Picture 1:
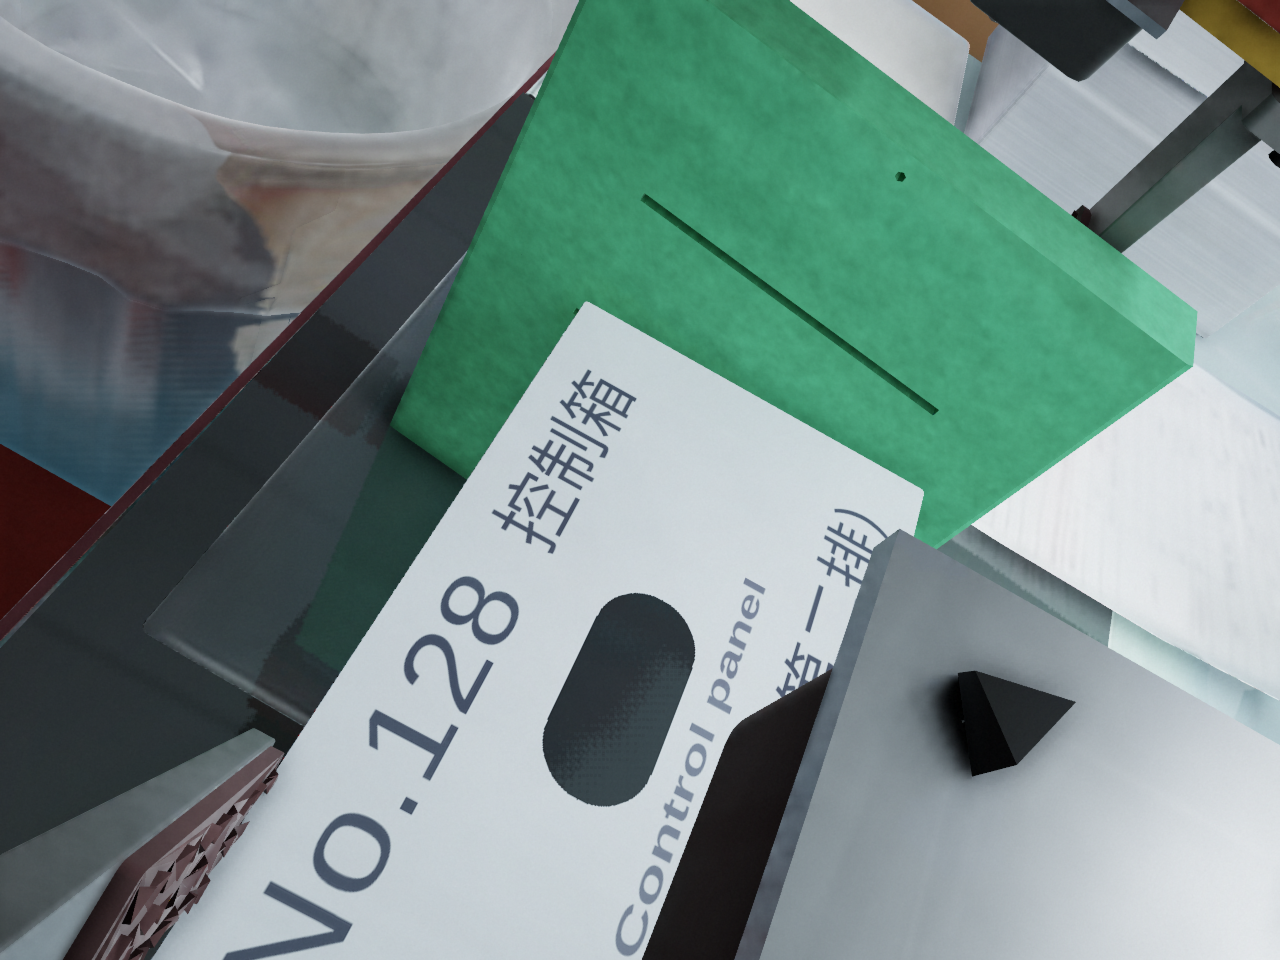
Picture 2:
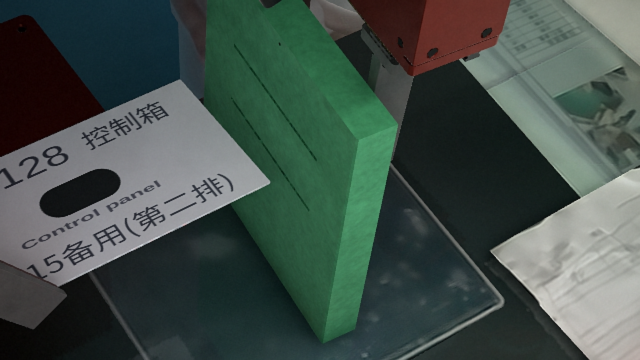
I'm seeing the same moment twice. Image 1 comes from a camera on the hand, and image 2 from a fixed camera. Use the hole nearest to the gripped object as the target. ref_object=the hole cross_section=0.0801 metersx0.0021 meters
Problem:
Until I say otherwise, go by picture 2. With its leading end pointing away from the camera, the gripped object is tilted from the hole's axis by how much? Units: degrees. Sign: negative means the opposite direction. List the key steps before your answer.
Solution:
If it were straight, the gripped object would be seen about 71° from end-on
It's seen about 69° from end-on
Its tail end leans 71 - 69 = 2° nearer to the camera, so its leading end points further from the camera
Answer: +2

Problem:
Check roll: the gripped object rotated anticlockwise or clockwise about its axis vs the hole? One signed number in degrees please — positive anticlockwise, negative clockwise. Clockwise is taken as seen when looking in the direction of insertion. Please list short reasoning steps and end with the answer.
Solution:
Across its leading end, its midline runs from (181, 79) to (270, 182)
Matched to the hole, that would run from (180, 74) to (270, 187)
So it's rolled about 5° anticlockwise
Answer: +5

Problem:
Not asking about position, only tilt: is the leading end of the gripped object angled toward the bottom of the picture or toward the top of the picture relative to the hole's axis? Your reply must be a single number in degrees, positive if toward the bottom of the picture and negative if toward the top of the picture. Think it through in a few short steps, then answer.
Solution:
Leading end at (224, 129)
50 mm back along its center line: (129, 172)
If it were straight, that would be at (125, 166)
The difference has a component of 7.2 px toward the bottom of the picture
At about 2.23 px/mm, that's 7.2 / 2.23 = 3.2 mm
Its tail end leans asin(3.2 / 50) = 4° that way, so its leading end points toward the top of the picture
Answer: -4
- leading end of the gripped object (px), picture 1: (756, 396)
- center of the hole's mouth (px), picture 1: (791, 306)
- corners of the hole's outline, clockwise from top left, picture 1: (644, 192), (939, 410), (933, 415), (640, 200)
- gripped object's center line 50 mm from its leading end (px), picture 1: (676, 581)
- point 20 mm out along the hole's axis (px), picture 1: (761, 357)
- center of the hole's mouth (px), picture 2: (274, 100)
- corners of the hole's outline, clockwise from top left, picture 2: (234, 43), (316, 158), (316, 161), (234, 46)
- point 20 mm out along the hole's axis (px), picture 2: (236, 114)
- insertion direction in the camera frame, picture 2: [0.86, -0.35, 0.37]
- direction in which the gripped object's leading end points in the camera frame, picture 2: [0.82, -0.41, 0.40]
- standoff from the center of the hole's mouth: 28.1 mm
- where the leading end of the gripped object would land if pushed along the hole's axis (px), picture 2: (277, 109)
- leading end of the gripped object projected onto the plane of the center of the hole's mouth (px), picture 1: (797, 322)
